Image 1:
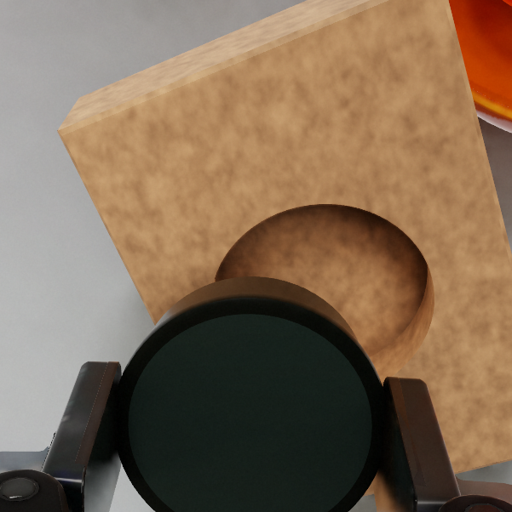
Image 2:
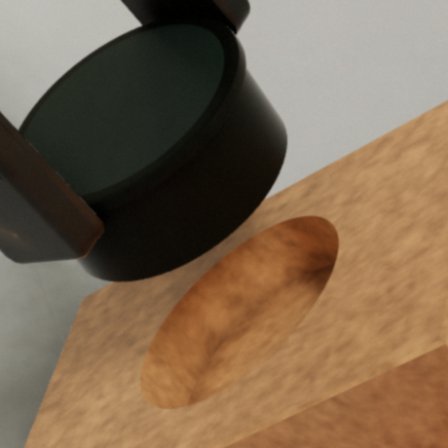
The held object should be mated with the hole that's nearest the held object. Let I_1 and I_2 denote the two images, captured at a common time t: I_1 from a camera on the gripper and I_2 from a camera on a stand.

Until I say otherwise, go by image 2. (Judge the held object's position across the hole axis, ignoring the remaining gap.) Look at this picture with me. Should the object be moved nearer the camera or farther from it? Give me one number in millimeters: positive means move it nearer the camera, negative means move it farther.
+13 mm
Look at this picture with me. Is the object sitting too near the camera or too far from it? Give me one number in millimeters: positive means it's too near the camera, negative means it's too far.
-13 mm
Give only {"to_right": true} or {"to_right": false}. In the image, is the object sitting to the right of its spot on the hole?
{"to_right": true}
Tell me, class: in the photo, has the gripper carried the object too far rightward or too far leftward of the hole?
It has carried it too far rightward.
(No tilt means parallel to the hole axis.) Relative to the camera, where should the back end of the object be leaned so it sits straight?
Away from the camera
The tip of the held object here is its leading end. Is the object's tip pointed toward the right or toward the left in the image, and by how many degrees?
Toward the left, 6°
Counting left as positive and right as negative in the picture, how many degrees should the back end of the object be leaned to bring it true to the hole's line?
6°
